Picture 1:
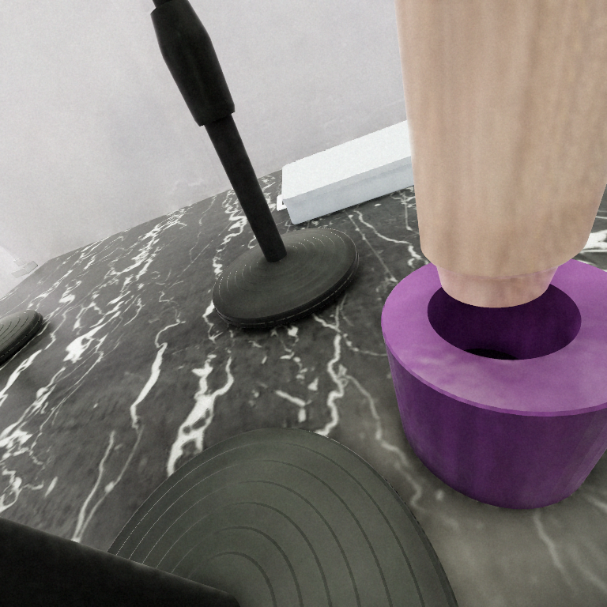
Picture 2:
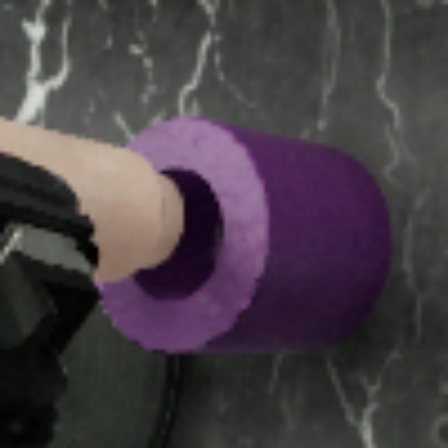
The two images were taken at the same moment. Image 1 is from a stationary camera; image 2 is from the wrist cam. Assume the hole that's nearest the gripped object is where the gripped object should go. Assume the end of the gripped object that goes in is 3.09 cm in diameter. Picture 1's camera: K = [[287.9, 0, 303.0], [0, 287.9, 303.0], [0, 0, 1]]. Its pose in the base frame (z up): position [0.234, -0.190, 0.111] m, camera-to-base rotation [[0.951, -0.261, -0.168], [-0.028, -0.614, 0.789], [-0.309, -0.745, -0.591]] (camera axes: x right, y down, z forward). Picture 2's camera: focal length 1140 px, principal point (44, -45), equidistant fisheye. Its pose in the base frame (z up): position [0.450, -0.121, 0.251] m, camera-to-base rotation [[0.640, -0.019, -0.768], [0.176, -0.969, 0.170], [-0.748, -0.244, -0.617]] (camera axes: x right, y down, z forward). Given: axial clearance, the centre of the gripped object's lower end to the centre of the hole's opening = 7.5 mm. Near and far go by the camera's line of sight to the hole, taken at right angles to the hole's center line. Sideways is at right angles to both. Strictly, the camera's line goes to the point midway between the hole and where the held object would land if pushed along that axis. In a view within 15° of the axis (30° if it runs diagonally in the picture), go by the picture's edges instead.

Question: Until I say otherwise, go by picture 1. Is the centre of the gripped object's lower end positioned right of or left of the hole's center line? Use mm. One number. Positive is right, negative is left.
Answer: -1.7
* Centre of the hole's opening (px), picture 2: (171, 234)
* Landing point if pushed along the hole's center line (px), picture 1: (488, 303)
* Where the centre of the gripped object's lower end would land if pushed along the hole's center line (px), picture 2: (172, 223)
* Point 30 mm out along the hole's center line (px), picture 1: (508, 194)
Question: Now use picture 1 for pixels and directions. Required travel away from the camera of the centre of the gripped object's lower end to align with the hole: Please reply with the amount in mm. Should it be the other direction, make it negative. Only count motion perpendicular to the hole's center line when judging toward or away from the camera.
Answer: -2.1
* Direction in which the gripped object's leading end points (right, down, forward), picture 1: [0.31, 0.76, 0.58]
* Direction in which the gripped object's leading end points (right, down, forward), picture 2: [0.74, 0.26, 0.61]
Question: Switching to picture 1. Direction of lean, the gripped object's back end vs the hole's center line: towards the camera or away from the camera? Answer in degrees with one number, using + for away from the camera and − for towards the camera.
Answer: 1
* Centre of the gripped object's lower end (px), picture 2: (150, 220)
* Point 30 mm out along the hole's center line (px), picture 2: (78, 223)
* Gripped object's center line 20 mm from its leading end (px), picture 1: (496, 202)
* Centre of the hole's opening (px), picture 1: (495, 309)
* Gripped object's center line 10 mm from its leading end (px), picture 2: (120, 215)
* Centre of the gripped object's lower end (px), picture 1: (490, 280)
